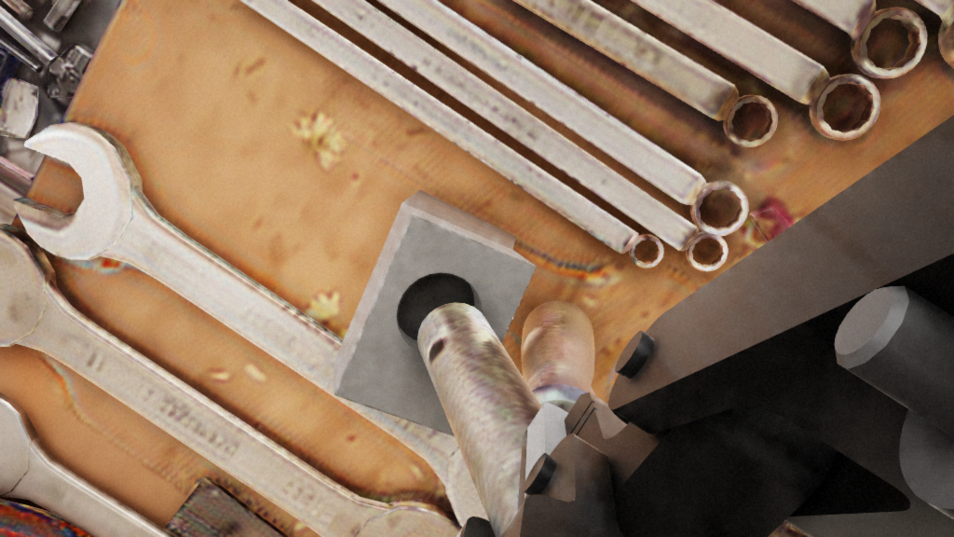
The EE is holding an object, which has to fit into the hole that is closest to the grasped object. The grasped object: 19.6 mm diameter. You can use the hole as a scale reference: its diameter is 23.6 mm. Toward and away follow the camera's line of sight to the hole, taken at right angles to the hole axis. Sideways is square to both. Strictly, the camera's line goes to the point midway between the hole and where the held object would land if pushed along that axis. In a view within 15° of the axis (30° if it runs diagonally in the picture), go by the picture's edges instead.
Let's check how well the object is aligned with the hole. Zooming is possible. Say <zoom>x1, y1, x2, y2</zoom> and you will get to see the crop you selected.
<zoom>330, 230, 580, 480</zoom>
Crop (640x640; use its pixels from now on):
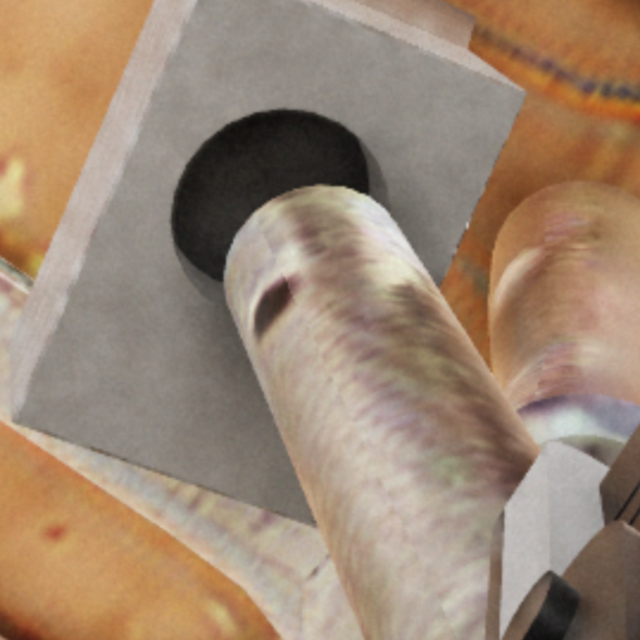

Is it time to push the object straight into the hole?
No. Tilt the object's tail end 6 degrees toward the viewer, pivoting on its leading end. Move the object 5.6 mm toward the viewer. Then guide it straight in.
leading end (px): [316, 274]
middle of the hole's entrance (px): [281, 217]
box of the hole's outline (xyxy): [170, 108, 390, 324]
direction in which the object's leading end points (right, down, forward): [-0.22, -0.29, 0.93]
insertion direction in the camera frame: [-0.19, -0.20, 0.96]
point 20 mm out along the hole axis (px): [311, 271]
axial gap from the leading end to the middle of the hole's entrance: 5.2 mm
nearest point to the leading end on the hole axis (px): [289, 230]
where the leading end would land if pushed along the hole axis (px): [309, 260]
